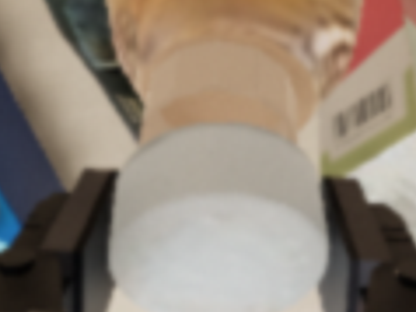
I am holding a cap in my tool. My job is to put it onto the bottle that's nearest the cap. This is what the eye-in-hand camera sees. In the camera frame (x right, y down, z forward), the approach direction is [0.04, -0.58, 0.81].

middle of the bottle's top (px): (218, 143)
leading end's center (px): (217, 190)
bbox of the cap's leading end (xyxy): [115, 119, 318, 252]
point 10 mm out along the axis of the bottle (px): (215, 181)
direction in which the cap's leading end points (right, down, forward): [-0.04, -0.59, 0.81]
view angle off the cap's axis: 51 degrees
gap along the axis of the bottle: 15.3 mm
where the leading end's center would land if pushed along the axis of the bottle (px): (221, 131)
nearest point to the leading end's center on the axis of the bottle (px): (213, 202)
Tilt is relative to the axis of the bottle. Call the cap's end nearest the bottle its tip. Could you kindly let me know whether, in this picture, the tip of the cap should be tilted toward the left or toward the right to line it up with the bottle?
The tip should be tilted toward the right.
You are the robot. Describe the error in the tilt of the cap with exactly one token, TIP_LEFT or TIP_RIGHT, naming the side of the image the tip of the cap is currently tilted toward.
TIP_LEFT
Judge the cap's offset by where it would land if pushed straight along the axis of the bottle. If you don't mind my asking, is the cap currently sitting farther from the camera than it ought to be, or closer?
closer
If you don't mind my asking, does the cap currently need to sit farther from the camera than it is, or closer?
farther
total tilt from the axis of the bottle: 5 degrees
